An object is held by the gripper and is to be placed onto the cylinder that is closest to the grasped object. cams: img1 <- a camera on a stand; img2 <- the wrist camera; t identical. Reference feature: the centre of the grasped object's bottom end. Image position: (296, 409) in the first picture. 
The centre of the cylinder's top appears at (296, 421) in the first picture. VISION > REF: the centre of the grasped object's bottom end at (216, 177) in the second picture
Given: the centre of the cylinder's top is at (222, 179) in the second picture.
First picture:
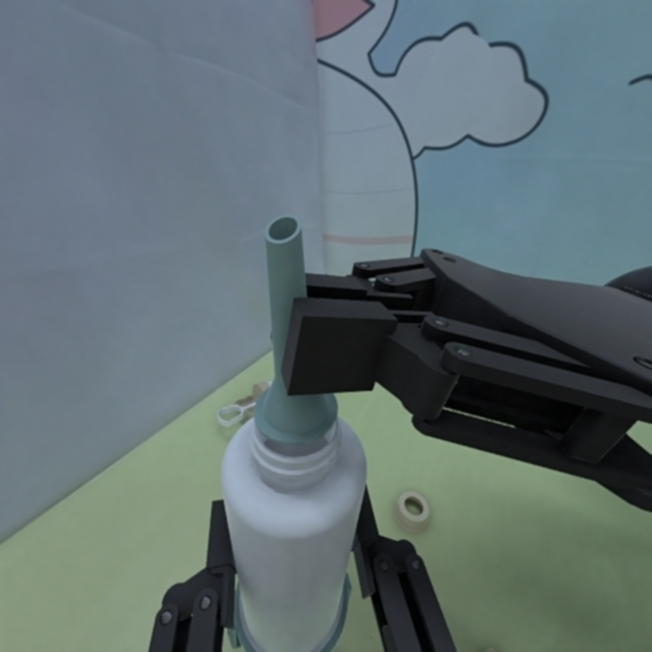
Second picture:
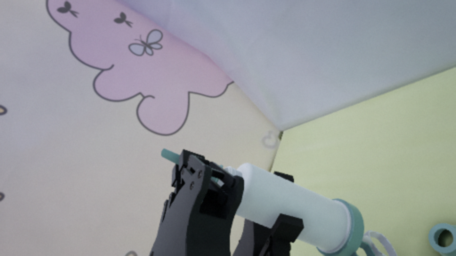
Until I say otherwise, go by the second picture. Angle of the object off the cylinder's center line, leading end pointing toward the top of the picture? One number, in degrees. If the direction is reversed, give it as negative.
-1.1

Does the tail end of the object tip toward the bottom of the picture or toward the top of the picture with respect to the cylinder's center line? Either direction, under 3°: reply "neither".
neither

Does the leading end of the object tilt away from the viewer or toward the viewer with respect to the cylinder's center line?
Toward

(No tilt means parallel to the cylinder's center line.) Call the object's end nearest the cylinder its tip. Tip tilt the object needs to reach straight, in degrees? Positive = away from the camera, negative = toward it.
+3.5°

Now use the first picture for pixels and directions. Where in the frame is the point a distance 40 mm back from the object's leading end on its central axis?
(285, 262)

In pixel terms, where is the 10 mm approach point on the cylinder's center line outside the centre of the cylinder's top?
(297, 394)

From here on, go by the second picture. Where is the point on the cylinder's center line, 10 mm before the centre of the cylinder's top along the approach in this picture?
(211, 174)

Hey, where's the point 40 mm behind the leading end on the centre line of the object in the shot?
(171, 156)

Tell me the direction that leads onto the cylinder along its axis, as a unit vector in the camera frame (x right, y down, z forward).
[0.88, 0.43, 0.21]

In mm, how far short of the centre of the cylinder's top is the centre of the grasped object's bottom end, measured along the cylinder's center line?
4.7 mm

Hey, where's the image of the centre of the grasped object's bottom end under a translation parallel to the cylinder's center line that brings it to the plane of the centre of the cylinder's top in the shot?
(222, 179)

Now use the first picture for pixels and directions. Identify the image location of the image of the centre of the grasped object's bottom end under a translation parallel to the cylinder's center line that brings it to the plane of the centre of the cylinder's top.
(296, 422)

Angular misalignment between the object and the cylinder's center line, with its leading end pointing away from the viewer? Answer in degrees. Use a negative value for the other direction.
1.7

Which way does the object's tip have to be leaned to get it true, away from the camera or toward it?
Toward
